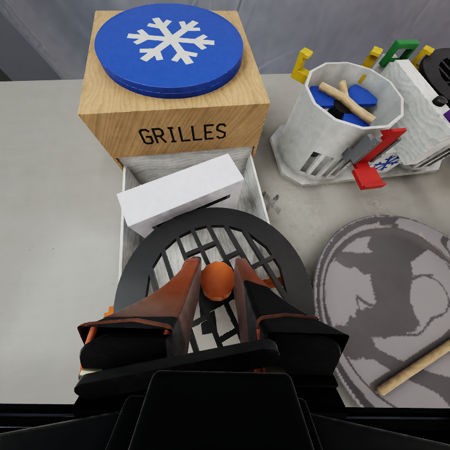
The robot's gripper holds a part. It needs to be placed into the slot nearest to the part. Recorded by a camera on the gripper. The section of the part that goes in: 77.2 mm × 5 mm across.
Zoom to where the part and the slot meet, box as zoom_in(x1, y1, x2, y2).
zoom_in(90, 140, 300, 350)
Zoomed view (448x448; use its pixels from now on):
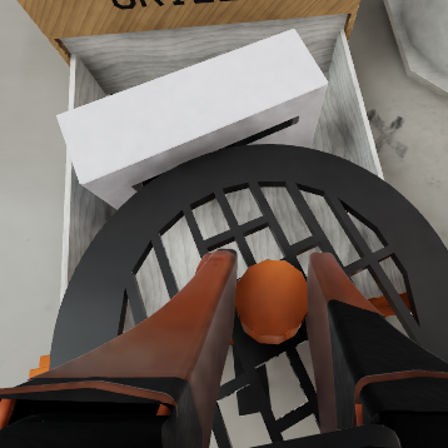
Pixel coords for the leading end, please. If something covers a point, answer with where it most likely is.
[203, 158]
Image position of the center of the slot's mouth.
[220, 152]
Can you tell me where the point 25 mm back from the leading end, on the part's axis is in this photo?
[222, 201]
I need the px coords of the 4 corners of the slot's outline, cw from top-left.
[139, 183], [292, 118], [291, 125], [144, 188]
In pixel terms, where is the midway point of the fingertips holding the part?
[273, 275]
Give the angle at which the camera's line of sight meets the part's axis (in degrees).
54°
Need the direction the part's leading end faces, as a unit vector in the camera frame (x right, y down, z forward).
[-0.44, -0.78, 0.45]
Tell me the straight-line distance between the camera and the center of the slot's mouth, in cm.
18.1 cm
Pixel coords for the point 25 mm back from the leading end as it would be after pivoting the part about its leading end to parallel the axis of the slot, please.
[225, 205]
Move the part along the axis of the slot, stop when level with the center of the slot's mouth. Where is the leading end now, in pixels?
[200, 152]
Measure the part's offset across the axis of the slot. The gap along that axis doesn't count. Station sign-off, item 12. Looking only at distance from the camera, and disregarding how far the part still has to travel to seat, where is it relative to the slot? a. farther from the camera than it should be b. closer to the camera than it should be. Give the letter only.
b
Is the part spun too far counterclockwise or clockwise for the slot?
Clockwise
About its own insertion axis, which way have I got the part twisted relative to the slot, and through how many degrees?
Clockwise, through 5 degrees.
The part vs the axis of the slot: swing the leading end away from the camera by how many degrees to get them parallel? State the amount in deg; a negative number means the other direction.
-10
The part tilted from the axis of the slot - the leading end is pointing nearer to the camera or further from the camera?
Further
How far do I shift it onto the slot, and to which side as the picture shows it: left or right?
8.5 mm to the right
